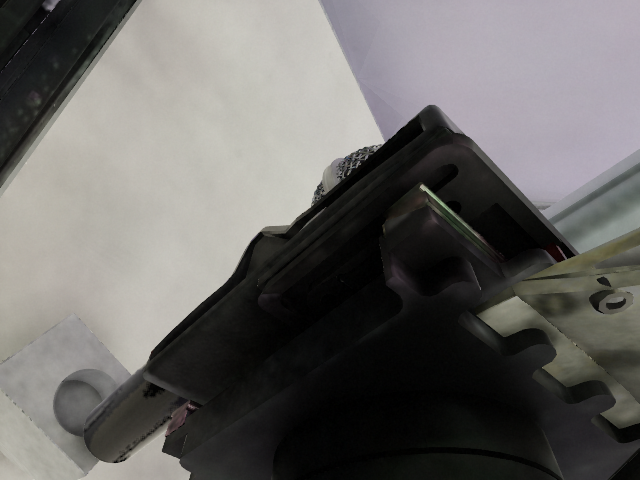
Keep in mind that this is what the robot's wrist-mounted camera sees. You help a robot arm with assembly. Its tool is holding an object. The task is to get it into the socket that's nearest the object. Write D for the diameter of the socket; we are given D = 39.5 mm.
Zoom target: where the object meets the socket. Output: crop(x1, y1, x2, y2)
crop(0, 300, 180, 480)
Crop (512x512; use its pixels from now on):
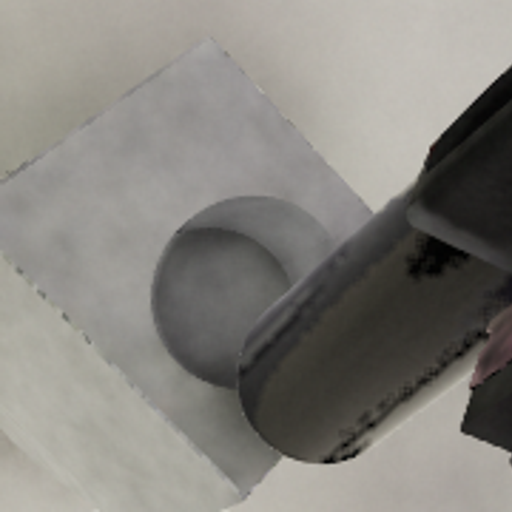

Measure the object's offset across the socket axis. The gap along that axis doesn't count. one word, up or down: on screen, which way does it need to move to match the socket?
up

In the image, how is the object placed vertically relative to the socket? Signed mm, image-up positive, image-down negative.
-22.7 mm

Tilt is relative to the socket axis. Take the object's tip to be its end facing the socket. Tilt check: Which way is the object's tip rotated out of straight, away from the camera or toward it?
The tip is rotated 2° toward the camera.

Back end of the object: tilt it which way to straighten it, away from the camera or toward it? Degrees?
Toward the camera, 2°

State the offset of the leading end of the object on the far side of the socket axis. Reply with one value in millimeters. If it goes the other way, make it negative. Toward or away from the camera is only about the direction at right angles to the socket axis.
2.6

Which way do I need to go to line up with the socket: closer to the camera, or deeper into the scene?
Closer to the camera.

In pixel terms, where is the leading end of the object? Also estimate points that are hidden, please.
(322, 376)

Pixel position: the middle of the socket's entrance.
(253, 288)

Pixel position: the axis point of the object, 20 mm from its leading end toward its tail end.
(369, 337)

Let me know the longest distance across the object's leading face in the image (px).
175

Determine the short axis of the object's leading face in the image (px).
169

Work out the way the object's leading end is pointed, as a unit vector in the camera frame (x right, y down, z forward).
[-0.68, 0.58, 0.45]

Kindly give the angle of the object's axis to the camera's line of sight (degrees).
31

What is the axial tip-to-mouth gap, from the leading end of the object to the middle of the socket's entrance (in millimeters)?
4.6

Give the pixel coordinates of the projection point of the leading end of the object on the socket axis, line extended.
(264, 282)

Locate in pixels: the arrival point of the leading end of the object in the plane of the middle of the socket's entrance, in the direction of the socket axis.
(311, 381)
